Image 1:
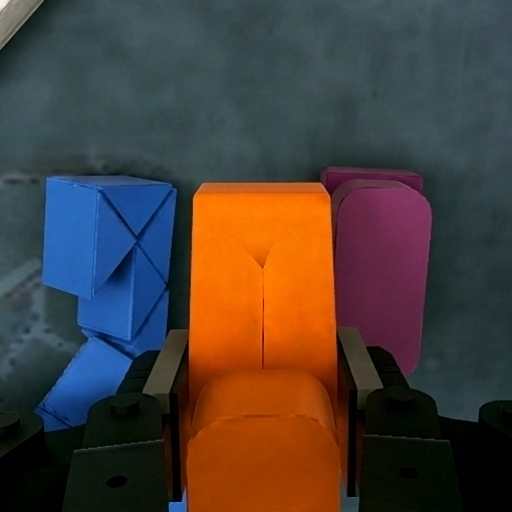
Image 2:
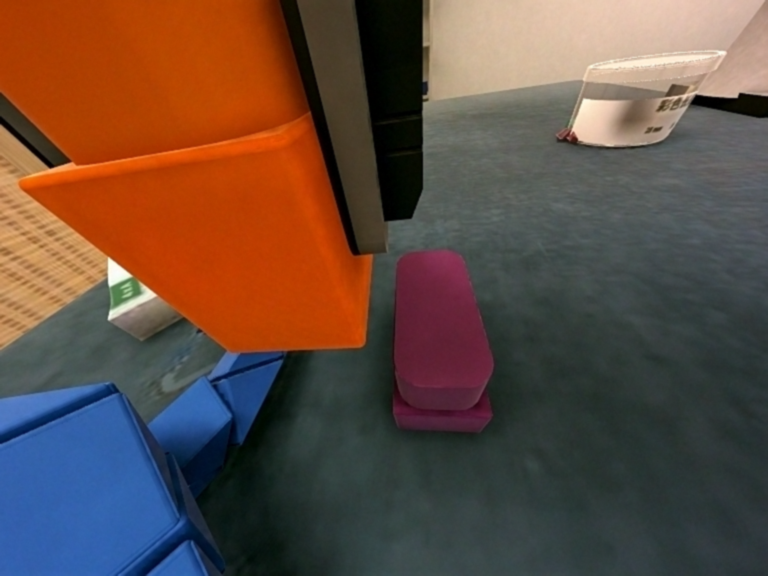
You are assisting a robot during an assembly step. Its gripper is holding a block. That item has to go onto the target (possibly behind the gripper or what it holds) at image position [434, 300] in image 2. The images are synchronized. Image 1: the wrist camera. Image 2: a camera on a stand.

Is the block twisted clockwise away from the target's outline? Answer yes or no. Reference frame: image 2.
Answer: No
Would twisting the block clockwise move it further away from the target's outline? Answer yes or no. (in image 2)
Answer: No
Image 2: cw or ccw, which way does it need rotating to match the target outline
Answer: cw
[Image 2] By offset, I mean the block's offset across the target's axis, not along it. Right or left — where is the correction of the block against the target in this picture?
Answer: Right
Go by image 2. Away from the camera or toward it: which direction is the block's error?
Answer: Away from the camera.
